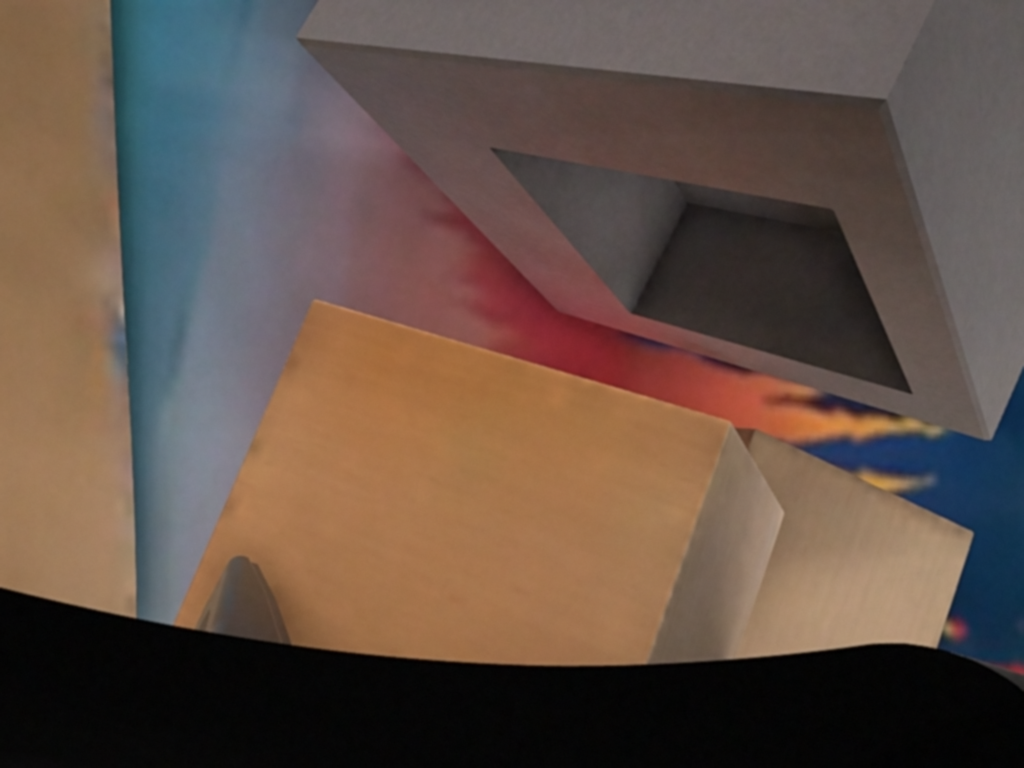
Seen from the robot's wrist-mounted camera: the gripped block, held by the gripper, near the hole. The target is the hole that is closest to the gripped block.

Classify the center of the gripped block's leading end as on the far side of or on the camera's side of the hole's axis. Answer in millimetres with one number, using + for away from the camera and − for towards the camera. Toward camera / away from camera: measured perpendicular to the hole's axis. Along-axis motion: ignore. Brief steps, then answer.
Leading end at [570, 414], hole at [706, 274]
Gap along the axis ≈ 35.1 mm
Pushed straight in, it lands at [672, 217]
Its miss has a component of 36.3 px towards the camera
Scale that way ≈ 2.27 px/mm
Offset = 36.3 / 2.27 = 16.0 mm
So: -16.0
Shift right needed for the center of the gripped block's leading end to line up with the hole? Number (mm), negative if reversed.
9.1
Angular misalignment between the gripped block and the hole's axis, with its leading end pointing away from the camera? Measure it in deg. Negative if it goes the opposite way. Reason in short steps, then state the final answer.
If it were straight, the gripped block would be seen about 80° from end-on
It's seen about 81° from end-on
Its rear end leans 81 - 80 = 1° away from the camera, so its leading end points towards the camera
So: -1
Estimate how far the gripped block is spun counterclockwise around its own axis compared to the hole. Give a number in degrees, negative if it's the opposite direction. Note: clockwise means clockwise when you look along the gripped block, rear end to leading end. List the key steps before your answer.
Across its leading end, its midline runs from [406, 363] to [764, 475]
Matched to the hole, that would run from [425, 375] to [753, 463]
So it's rolled about 12° clockwise
So: -12
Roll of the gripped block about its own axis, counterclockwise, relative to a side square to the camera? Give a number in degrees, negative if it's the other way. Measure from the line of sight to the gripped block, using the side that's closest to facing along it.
21
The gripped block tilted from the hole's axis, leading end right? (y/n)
no
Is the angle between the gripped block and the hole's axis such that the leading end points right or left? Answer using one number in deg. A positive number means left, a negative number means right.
7
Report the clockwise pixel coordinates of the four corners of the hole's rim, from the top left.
[488, 146], [833, 209], [913, 394], [629, 313]
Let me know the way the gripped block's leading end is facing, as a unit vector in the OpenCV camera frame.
[0.36, -0.92, 0.16]
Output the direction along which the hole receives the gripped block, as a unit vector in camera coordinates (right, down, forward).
[0.46, -0.87, 0.17]
